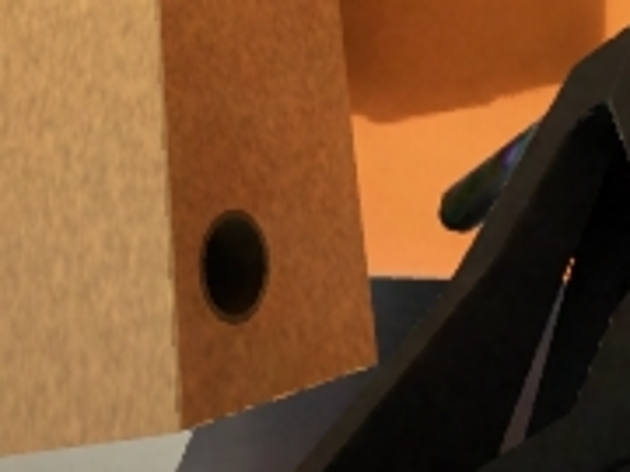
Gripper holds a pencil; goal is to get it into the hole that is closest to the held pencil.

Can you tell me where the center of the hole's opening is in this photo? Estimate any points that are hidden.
[235, 265]

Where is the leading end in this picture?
[447, 219]

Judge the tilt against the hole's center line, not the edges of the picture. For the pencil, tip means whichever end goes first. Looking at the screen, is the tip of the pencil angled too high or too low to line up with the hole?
Too low

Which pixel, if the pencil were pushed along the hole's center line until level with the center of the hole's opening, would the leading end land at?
[259, 255]

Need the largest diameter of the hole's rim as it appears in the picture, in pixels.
100 px

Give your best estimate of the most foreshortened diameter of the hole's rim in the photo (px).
61 px

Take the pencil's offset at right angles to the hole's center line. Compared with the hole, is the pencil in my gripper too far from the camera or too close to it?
It's too far from the camera.

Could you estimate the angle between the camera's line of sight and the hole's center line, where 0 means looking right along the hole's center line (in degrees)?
49.3 degrees

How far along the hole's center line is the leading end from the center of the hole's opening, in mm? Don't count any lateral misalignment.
30.5 mm
